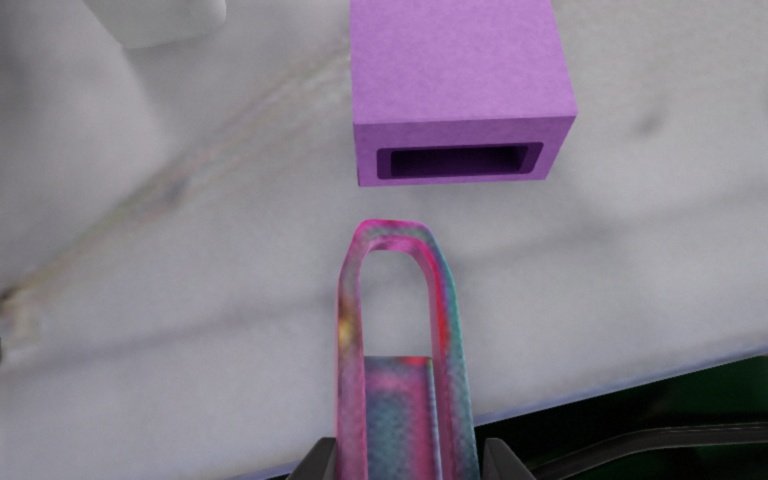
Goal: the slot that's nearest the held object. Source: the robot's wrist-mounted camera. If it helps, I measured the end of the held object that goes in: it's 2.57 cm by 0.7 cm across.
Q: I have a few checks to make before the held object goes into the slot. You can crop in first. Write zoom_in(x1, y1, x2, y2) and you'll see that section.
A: zoom_in(90, 10, 560, 480)
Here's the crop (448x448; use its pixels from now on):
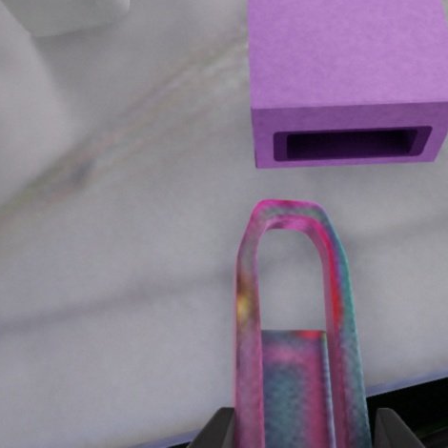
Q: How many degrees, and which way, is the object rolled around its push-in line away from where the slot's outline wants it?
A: 13° clockwise.
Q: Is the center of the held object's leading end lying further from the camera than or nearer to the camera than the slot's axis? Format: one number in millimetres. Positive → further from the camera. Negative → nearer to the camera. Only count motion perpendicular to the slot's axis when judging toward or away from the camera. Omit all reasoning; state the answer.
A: 14.2
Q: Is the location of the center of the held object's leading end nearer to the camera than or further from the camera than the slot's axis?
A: further
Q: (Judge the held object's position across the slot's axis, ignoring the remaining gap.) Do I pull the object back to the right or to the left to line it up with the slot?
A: right
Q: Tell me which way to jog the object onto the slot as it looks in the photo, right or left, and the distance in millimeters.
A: Right, 15.9 millimeters
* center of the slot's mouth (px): (350, 144)
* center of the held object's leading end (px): (287, 205)
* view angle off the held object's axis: 63°
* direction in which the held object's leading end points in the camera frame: [-0.05, -0.90, 0.43]
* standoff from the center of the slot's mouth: 6.6 mm
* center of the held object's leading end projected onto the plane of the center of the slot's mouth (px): (286, 182)
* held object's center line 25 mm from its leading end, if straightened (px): (293, 305)
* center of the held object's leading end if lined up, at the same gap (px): (353, 169)
